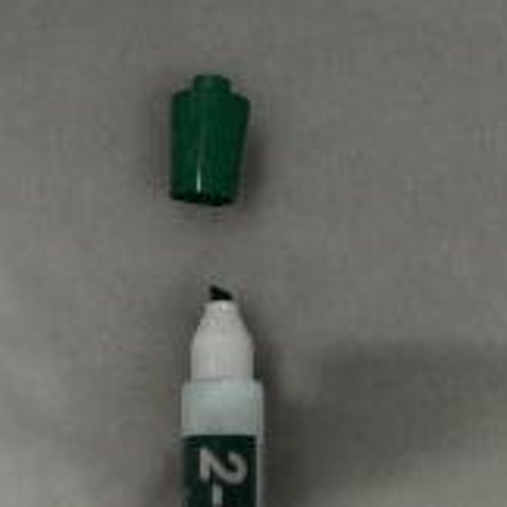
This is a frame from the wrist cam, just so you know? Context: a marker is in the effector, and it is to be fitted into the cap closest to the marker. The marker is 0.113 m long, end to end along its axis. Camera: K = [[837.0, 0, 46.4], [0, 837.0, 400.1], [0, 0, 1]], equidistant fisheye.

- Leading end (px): [216, 284]
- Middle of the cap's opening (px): [203, 199]
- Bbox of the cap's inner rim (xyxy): [173, 192, 233, 205]
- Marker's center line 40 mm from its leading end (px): [217, 469]
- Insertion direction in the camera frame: [0.09, -0.99, -0.06]
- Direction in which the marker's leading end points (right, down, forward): [0.03, -0.99, 0.14]

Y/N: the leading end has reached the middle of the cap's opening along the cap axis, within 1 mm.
No
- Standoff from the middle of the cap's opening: 19 mm
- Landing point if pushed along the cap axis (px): [223, 198]
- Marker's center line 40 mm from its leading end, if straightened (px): [198, 467]

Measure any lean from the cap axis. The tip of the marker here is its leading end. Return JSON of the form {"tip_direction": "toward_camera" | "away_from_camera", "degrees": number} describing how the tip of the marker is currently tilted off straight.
{"tip_direction": "away_from_camera", "degrees": 10}

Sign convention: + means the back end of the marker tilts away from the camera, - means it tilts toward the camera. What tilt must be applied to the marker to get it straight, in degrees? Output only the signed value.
+10

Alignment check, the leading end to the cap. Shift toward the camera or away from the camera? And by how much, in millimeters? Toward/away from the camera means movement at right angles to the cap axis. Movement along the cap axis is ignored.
Unclear from this view: somewhere between 9 mm toward and 6 mm away. I'd look again from closer, or from another side.
